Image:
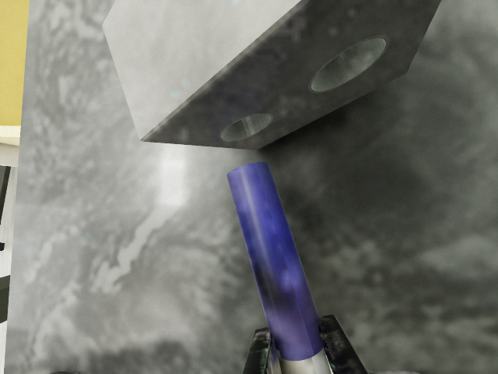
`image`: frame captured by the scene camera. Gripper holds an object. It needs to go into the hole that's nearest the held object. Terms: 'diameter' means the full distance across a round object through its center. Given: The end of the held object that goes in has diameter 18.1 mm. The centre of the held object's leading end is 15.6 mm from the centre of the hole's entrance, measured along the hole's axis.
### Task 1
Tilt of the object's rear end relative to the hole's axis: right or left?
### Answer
Left
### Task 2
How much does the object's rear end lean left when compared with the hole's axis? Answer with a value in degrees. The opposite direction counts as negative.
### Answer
2
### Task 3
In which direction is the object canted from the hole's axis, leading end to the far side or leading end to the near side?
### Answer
Far side
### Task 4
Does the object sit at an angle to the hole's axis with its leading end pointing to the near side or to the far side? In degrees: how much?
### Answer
Far side, 9 deg
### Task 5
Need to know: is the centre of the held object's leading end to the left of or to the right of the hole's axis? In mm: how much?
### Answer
Left, 5.0 mm
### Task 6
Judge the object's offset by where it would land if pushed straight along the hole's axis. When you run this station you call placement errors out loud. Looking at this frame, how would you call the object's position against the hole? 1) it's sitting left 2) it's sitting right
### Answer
1
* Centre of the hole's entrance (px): [246, 128]
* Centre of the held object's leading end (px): [247, 169]
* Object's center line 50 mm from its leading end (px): [290, 301]
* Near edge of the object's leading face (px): [244, 163]
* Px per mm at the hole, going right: 2.5
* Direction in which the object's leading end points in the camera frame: [-0.30, -0.93, 0.21]
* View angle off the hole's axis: 71 deg
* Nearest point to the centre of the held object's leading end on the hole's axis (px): [259, 165]
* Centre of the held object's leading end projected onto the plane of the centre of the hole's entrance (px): [234, 134]
